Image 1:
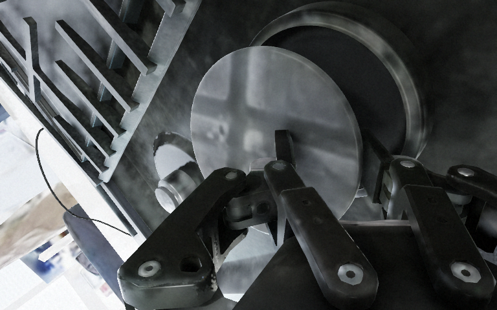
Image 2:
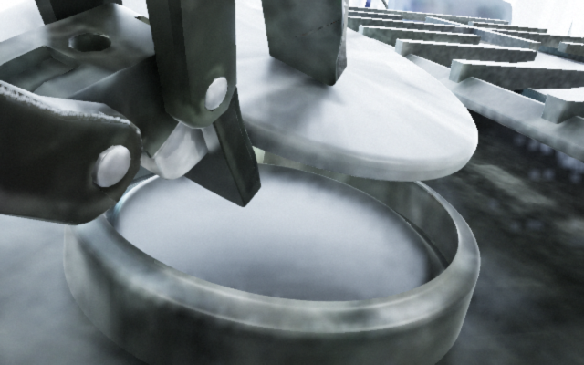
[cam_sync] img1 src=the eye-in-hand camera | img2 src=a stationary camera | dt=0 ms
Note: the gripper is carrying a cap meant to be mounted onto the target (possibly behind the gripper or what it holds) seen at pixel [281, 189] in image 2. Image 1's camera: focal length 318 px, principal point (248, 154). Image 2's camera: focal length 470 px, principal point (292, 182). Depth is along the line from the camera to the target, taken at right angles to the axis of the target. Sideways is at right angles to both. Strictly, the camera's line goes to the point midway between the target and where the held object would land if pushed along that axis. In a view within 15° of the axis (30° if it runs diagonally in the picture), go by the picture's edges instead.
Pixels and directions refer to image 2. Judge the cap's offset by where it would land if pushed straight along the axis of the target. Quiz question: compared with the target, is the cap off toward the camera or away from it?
Away from it
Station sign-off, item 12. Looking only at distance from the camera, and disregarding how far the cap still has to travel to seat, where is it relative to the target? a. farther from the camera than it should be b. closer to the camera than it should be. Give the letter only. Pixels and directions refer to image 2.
a
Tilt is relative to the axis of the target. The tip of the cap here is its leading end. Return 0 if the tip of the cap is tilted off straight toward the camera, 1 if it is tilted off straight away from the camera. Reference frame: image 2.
1
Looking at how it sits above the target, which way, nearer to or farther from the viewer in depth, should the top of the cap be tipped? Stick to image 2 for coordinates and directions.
Away from the viewer
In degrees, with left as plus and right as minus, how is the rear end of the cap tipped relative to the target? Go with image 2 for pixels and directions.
-9.9°
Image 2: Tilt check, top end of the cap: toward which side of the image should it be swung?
Left
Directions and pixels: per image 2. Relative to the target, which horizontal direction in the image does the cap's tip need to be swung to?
Right
